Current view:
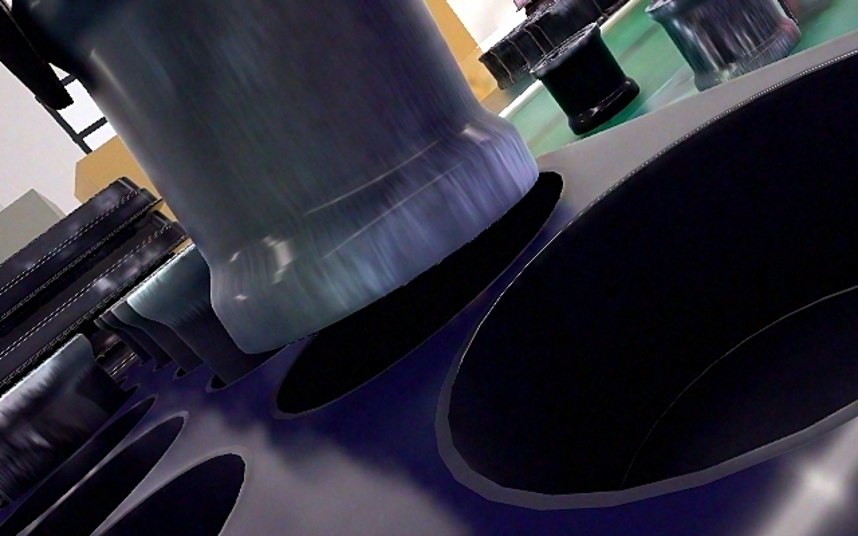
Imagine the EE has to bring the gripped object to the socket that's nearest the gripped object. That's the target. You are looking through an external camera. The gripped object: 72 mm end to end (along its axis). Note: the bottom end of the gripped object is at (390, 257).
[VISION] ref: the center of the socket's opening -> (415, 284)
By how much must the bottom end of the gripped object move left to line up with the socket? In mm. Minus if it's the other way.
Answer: -1
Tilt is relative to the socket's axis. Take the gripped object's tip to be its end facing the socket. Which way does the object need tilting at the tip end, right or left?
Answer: Right
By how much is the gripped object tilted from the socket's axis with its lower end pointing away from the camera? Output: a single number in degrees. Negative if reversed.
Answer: -2
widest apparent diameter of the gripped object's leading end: 348 px
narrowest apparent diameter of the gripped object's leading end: 54 px
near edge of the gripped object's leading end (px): (411, 283)
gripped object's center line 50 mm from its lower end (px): (257, 41)
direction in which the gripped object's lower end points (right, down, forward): [0.51, 0.84, 0.19]
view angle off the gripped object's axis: 81 degrees
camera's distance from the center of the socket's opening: 15.3 cm
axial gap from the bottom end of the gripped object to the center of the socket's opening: 7 mm
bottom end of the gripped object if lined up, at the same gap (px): (394, 258)
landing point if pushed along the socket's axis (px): (411, 283)
